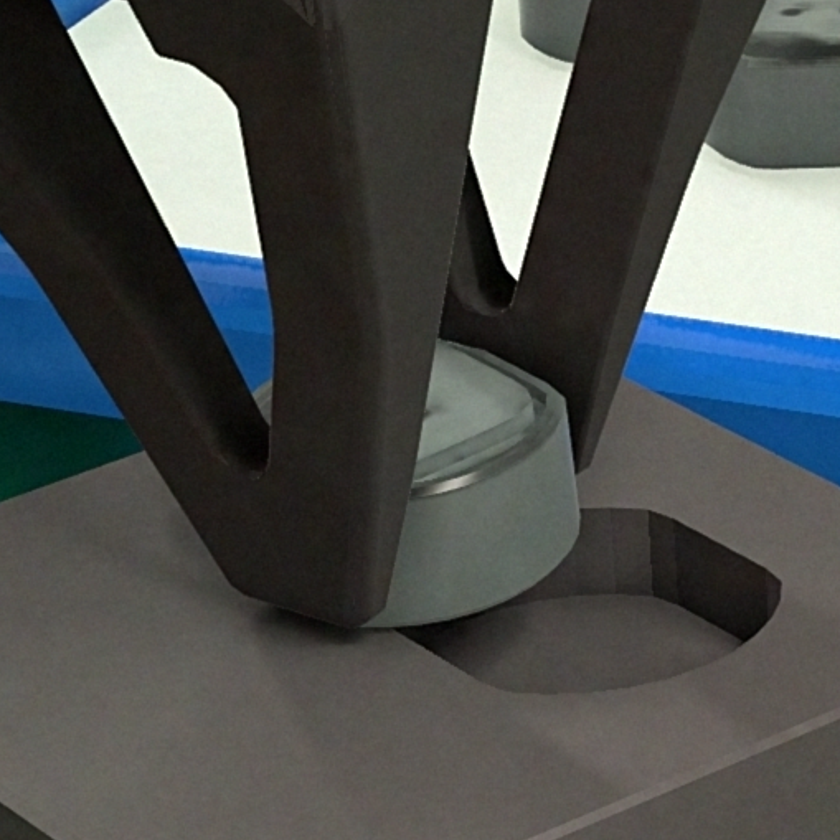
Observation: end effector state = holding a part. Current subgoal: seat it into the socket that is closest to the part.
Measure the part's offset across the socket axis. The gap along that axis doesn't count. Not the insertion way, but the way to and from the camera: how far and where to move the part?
10 mm closer to the camera
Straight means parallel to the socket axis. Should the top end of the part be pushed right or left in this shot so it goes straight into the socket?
Right.
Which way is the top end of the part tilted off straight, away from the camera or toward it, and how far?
Toward the camera, 2.3 degrees
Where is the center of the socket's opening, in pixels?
(579, 597)
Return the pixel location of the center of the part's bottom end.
(414, 549)
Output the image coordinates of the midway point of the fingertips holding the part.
(414, 531)
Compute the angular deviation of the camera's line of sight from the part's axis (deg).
61.2°
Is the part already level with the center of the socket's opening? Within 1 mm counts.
yes
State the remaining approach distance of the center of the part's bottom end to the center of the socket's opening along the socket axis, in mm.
1 mm
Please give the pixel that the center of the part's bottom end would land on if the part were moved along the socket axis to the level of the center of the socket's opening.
(415, 557)
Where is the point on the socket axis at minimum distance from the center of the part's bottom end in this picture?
(579, 589)
